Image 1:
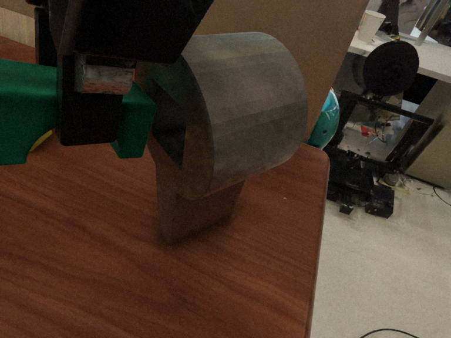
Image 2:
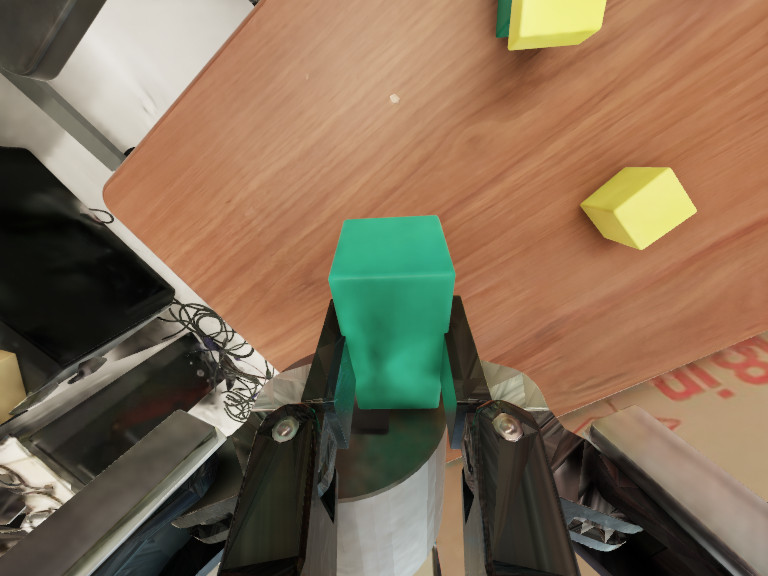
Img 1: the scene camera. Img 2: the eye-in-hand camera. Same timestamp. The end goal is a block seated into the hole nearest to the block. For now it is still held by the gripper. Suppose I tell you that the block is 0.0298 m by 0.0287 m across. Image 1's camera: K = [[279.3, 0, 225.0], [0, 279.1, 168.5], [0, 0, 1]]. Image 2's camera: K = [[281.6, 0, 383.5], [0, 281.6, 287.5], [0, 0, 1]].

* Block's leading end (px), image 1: [137, 118]
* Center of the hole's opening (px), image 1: [167, 125]
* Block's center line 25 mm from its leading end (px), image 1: [85, 115]
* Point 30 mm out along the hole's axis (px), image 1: [101, 141]
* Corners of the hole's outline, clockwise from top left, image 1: [151, 77], [187, 113], [181, 172], [152, 134]
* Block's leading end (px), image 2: [397, 373]
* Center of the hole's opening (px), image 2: [349, 397]
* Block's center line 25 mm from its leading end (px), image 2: [395, 331]
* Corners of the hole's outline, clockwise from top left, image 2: [320, 369], [391, 369], [388, 434], [295, 433]
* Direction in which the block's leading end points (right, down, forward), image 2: [0.06, 0.77, 0.64]
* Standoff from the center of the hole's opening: 6 mm
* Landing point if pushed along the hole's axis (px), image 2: [398, 386]
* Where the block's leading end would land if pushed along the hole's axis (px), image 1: [149, 115]

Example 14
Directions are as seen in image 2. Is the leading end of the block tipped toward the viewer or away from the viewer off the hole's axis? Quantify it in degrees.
17° away

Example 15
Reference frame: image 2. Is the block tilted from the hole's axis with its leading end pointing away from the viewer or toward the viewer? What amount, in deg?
17° away

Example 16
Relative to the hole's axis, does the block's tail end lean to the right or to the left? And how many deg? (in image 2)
2° left

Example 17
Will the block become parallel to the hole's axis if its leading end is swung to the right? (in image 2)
No

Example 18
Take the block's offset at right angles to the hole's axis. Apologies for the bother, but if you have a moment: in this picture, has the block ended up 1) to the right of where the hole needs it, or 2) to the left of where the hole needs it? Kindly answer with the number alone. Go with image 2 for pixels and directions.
1

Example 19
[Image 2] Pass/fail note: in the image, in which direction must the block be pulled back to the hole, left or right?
Left

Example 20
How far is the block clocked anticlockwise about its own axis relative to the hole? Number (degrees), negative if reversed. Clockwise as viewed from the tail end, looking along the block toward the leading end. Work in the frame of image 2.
+1

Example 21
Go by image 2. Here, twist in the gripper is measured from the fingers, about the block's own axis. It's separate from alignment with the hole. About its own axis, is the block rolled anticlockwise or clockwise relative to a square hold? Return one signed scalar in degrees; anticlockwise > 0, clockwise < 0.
+1

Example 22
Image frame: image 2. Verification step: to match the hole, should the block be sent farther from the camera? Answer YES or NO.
NO

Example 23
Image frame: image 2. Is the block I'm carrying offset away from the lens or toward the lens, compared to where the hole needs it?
It's offset away from the lens.

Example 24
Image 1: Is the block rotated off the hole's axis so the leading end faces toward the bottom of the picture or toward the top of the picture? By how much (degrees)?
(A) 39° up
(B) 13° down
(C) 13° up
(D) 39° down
B
